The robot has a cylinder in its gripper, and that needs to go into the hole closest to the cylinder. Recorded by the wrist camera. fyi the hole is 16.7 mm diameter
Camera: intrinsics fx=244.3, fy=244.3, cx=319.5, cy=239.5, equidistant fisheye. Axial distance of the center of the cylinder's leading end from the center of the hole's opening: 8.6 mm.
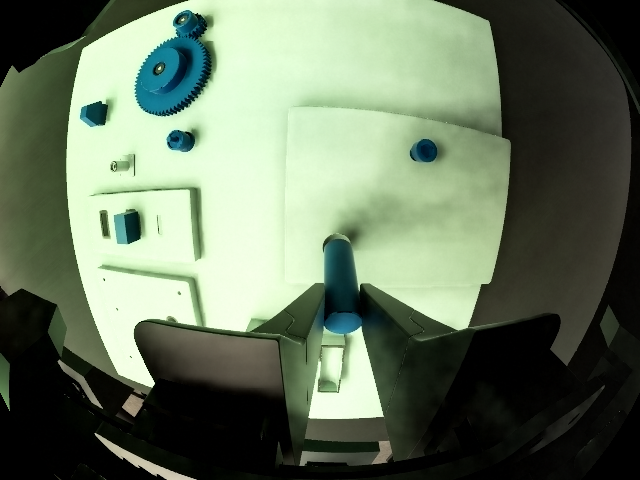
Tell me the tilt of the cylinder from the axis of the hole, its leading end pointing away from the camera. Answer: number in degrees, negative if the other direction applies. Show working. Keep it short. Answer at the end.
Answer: Leading end at (338, 250)
30 mm back along its center line: (341, 289)
If it were straight, that would be at (342, 270)
The difference has a component of 19.5 px farther from the camera
At about 2.02 px/mm, that's 19.5 / 2.02 = 9.7 mm
Its tail end leans asin(9.7 / 30) = 19° that way, so its leading end points closer to the camera
Final answer: -19
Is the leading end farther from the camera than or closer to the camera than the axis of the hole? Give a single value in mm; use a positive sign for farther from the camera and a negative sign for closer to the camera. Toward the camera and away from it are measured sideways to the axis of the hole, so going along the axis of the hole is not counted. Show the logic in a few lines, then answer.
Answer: Leading end at (338, 250), hole at (337, 247)
Gap along the axis ≈ 8.6 mm
Pushed straight in, it lands at (337, 245)
Its miss has a component of 1.7 px closer to the camera
Scale that way ≈ 1.63 px/mm
Offset = 1.7 / 1.63 = 1.0 mm
Final answer: -1.0
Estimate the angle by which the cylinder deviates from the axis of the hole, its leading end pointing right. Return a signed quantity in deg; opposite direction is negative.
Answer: 5
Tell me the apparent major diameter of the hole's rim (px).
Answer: 29
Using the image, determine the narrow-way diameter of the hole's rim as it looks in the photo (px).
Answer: 27
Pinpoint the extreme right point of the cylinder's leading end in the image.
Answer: (352, 247)
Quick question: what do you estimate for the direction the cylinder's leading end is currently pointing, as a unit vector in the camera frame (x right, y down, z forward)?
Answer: [0.02, -0.56, 0.82]
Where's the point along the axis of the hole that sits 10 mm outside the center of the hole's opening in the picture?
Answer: (338, 252)
